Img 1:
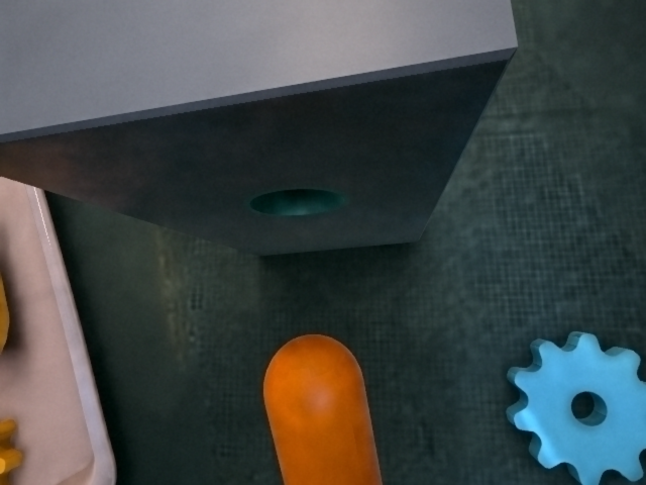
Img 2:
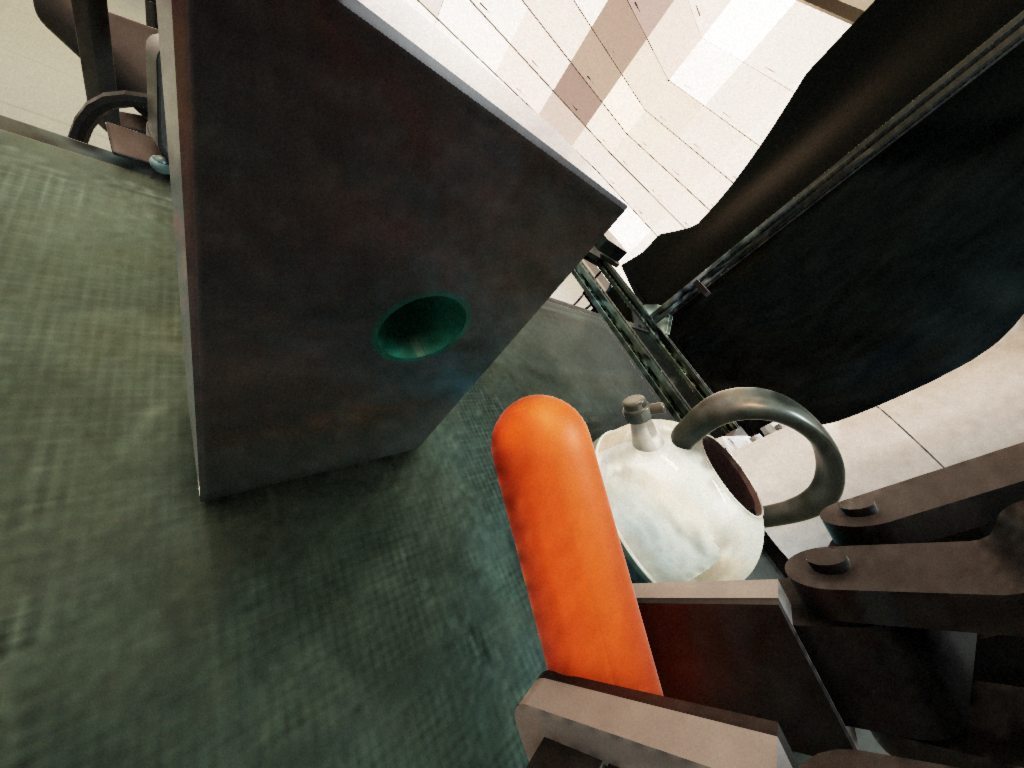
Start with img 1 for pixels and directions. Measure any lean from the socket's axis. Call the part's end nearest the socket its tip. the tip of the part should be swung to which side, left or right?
right
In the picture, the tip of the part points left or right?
left
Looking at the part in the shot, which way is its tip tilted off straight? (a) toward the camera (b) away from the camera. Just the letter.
a
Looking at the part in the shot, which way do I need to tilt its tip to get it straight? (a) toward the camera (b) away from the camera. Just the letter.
b
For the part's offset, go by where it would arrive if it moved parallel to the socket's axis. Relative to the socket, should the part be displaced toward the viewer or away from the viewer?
Away from the viewer
